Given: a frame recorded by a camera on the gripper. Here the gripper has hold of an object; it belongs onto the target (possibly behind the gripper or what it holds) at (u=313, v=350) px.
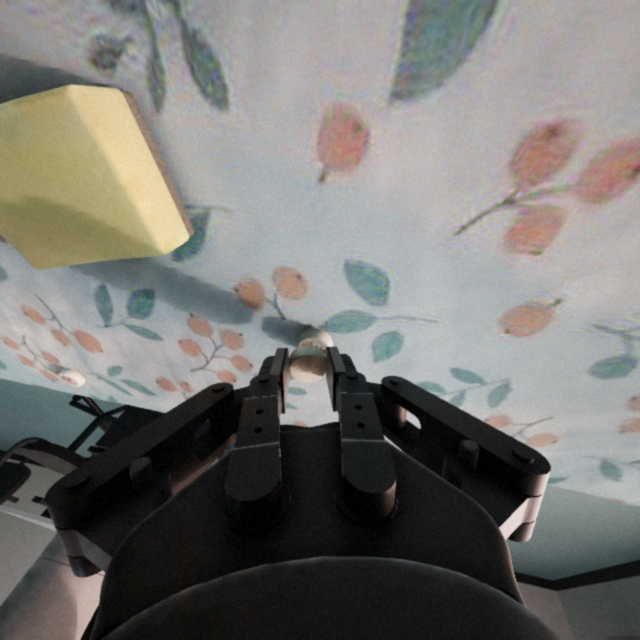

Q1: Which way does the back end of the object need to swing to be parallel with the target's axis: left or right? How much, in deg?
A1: 12.0 deg left
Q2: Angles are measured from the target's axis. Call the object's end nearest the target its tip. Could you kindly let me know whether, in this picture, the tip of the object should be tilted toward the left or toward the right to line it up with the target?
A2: The tip should be tilted toward the right.
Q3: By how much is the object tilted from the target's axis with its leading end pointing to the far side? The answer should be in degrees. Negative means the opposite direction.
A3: 11.2
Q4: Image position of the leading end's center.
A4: (307, 359)
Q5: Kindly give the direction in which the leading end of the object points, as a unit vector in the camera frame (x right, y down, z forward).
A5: [-0.06, -0.52, 0.85]
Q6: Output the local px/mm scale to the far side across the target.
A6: 1.0
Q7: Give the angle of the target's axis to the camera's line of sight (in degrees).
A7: 47.5
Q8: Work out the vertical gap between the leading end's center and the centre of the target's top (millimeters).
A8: 10.3
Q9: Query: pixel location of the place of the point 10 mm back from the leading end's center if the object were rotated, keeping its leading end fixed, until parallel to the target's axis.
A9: (303, 370)
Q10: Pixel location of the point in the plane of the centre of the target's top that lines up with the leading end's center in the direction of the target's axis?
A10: (310, 348)
